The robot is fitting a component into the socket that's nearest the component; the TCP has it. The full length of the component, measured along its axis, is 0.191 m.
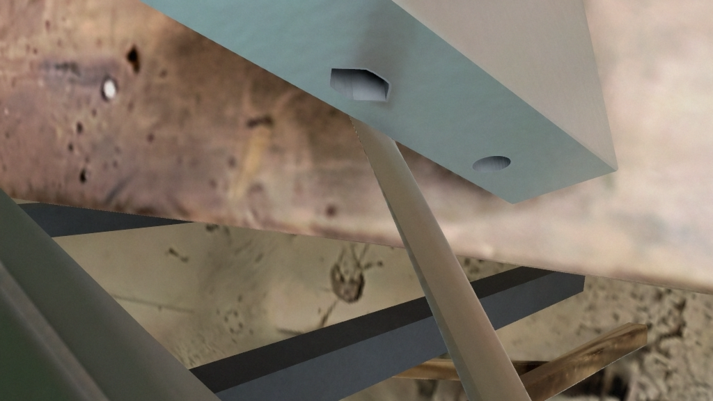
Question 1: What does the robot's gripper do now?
Swing the component's rear end 15° left and 16° farther from the camera, pivoting on its leading end. Move the component 1.6 mm left and 9.8 mm closer to the camera. Then guide it straight in.

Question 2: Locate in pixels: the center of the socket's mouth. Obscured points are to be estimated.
[359, 85]

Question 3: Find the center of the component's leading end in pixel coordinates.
[372, 128]

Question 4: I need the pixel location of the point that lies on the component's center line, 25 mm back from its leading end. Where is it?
[419, 230]

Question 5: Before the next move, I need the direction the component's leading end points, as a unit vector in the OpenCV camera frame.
[-0.31, -0.74, 0.60]

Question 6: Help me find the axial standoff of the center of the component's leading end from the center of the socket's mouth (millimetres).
3.8

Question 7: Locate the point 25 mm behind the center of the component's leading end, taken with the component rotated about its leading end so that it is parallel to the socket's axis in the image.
[383, 255]

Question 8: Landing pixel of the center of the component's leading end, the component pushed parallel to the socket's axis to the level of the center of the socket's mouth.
[370, 110]
